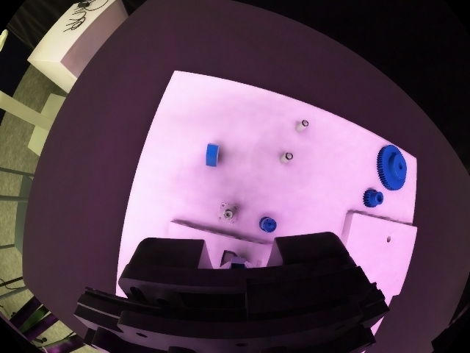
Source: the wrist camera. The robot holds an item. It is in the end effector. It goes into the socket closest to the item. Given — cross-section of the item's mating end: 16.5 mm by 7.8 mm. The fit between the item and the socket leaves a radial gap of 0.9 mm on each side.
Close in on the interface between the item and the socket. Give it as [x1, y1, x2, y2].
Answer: [190, 220, 290, 320]
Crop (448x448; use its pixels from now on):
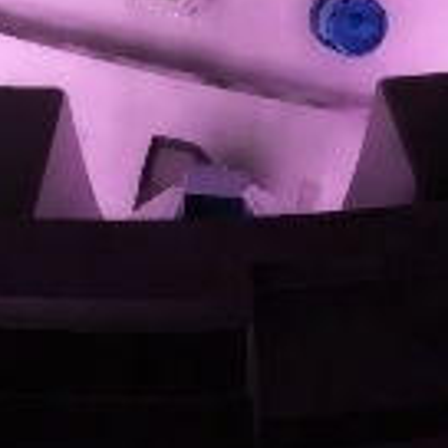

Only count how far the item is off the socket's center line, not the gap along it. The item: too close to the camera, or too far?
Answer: Too far

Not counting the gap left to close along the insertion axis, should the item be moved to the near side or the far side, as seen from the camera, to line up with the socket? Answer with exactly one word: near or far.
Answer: near

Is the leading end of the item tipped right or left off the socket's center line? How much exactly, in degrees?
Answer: 4° right

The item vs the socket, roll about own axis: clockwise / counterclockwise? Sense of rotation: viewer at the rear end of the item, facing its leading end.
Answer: counterclockwise

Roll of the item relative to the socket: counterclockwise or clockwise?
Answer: counterclockwise

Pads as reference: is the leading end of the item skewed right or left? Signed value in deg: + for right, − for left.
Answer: 0

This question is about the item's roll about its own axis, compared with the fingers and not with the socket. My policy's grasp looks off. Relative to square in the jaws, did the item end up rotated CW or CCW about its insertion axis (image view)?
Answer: CW

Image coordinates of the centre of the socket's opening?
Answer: (173, 191)

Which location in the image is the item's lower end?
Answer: (210, 201)

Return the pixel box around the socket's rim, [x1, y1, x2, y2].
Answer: [142, 148, 201, 230]

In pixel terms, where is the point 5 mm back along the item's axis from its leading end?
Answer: (211, 209)

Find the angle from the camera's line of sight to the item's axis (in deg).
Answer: 20

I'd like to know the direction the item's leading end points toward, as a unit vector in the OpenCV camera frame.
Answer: [-0.01, 0.12, 0.99]

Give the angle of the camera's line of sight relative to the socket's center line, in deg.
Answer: 19

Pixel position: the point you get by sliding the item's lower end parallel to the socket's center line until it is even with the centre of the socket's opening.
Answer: (210, 198)

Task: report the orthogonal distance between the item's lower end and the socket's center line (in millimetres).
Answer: 7.9
